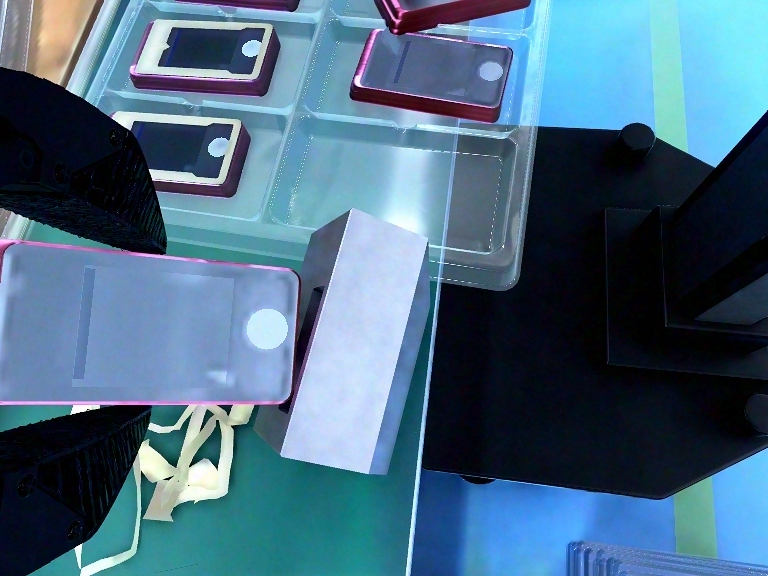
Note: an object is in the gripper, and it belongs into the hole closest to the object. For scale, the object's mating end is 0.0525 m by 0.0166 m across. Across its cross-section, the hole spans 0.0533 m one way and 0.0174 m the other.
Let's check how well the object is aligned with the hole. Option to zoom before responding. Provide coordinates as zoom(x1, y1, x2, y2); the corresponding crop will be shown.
zoom(20, 50, 460, 490)
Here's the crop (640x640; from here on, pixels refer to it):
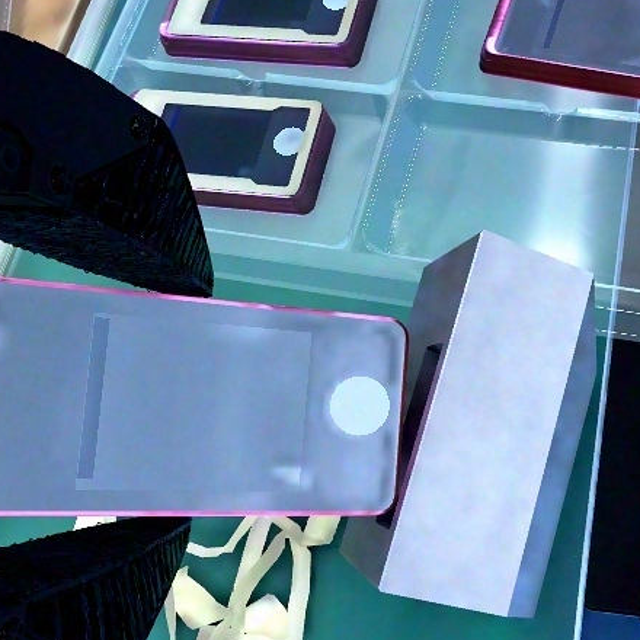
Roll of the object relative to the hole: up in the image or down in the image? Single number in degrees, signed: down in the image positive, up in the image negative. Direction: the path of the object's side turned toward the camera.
1
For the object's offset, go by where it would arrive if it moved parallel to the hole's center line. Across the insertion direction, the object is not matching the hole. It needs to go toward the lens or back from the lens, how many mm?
Back from the lens, 6 mm.
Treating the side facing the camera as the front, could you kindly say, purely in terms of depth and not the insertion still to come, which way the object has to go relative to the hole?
Toward the back
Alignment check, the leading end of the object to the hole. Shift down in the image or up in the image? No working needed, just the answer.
Down
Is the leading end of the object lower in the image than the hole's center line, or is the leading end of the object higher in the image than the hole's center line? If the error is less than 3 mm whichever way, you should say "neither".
Higher
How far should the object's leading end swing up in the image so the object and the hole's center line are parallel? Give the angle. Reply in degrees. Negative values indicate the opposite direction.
-13
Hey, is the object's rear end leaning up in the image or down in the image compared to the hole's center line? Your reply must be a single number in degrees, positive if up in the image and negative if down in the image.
-13
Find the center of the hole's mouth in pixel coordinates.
(409, 433)
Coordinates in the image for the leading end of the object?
(397, 415)
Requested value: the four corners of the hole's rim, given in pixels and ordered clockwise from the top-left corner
(426, 346), (444, 341), (389, 530), (375, 522)
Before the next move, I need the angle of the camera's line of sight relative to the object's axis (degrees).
76
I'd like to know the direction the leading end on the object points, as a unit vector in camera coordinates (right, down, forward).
[0.91, 0.09, 0.40]
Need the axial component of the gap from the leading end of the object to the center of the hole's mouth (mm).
6
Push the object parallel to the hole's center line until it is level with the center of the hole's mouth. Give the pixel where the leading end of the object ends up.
(418, 421)
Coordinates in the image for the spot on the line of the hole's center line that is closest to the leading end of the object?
(389, 427)
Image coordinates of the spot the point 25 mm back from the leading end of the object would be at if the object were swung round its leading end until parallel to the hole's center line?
(308, 389)
